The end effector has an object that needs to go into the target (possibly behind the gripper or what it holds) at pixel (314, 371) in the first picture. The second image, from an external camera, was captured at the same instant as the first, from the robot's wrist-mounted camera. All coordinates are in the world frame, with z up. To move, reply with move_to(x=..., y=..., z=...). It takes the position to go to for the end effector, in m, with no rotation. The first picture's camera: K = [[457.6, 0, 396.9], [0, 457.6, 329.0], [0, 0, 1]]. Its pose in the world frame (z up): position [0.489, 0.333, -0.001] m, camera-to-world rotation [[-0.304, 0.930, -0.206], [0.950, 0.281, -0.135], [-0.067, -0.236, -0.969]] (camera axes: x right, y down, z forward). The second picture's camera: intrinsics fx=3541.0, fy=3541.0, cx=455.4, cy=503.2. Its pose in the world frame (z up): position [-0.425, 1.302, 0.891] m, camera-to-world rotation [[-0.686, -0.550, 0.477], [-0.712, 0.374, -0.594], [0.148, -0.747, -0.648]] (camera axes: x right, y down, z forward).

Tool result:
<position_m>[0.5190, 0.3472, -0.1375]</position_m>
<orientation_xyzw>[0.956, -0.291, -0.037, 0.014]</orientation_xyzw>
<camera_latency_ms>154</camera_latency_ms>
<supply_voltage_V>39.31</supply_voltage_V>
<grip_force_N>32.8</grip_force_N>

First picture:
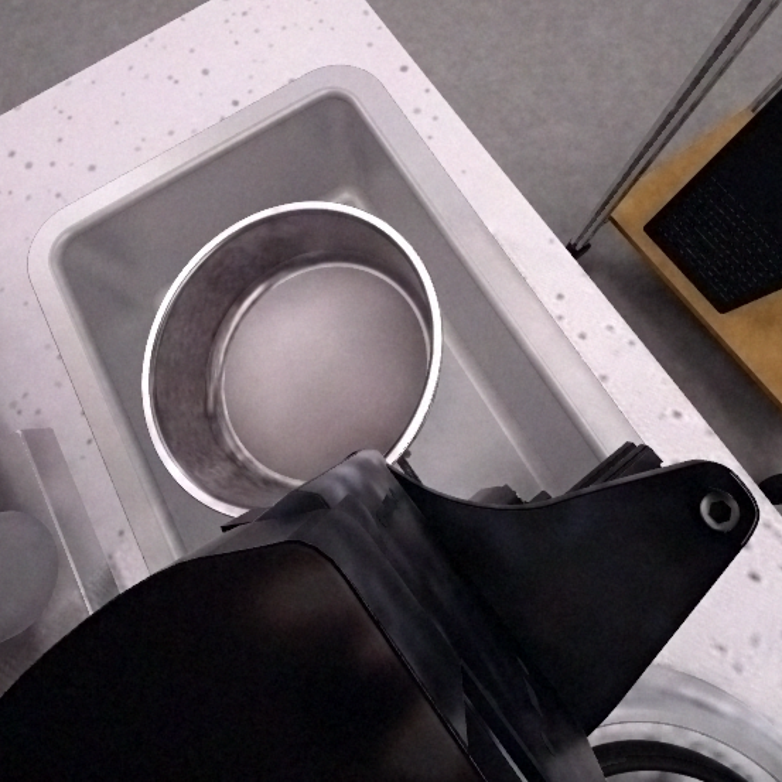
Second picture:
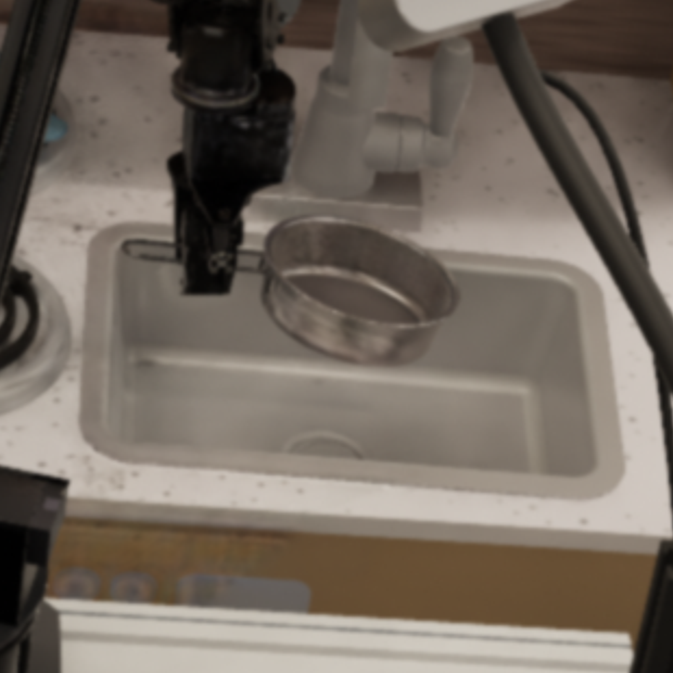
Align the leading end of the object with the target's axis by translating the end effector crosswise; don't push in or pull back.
move_to(x=0.5196, y=0.3383, z=-0.1375)

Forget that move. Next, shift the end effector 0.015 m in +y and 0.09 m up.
move_to(x=0.5190, y=0.3622, z=-0.0475)
